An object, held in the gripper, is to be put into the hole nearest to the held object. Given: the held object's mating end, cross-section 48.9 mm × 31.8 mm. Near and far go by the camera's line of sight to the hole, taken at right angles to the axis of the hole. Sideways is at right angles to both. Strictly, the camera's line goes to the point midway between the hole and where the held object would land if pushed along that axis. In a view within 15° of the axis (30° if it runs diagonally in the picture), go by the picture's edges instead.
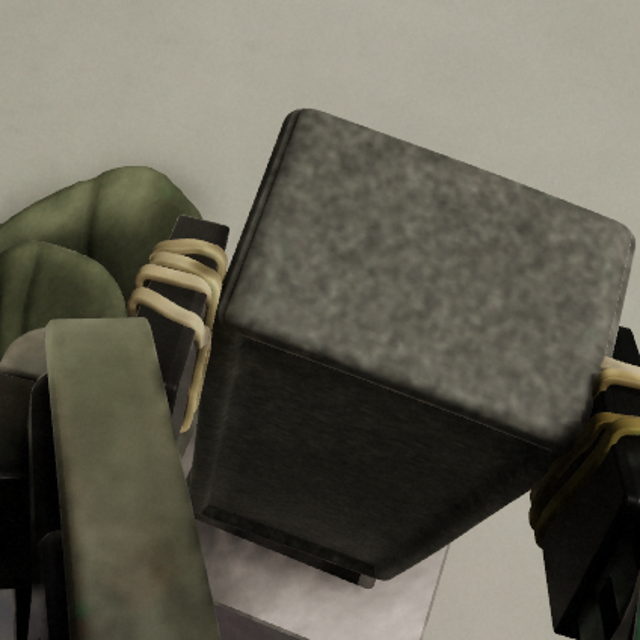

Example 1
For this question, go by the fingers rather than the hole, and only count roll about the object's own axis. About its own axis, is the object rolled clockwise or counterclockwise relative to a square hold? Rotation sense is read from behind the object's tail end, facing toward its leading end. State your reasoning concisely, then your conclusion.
Across its leading end, its midline runs from [213, 448] to [400, 516]
Square in the fingers, that would run from [210, 459] to [403, 505]
So it's rolled about 7° clockwise
Answer: clockwise
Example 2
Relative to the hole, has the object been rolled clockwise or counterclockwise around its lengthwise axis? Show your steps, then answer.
Across its leading end, its midline runs from [213, 448] to [400, 516]
Matched to the hole, that would run from [215, 444] to [399, 519]
So it's rolled about 2° counterclockwise
Answer: counterclockwise
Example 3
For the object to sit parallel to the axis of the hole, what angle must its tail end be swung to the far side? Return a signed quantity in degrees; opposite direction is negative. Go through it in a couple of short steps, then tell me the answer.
Leading end at [306, 482]
50 mm back along its center line: [340, 425]
If it were straight, that would be at [350, 383]
The difference has a component of 40.5 px to the near side
At about 4.68 px/mm, that's 40.5 / 4.68 = 8.7 mm
Its tail end leans asin(8.7 / 50) = 10° that way, so its leading end points to the far side
Answer: 10
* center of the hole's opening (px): [291, 482]
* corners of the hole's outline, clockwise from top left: [215, 381], [414, 460], [372, 591], [160, 505]
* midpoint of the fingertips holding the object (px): [389, 321]
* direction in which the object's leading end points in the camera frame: [-0.10, 0.34, 0.94]
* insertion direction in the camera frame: [-0.15, 0.49, 0.86]
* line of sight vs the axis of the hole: 24°
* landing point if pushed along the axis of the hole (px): [304, 488]
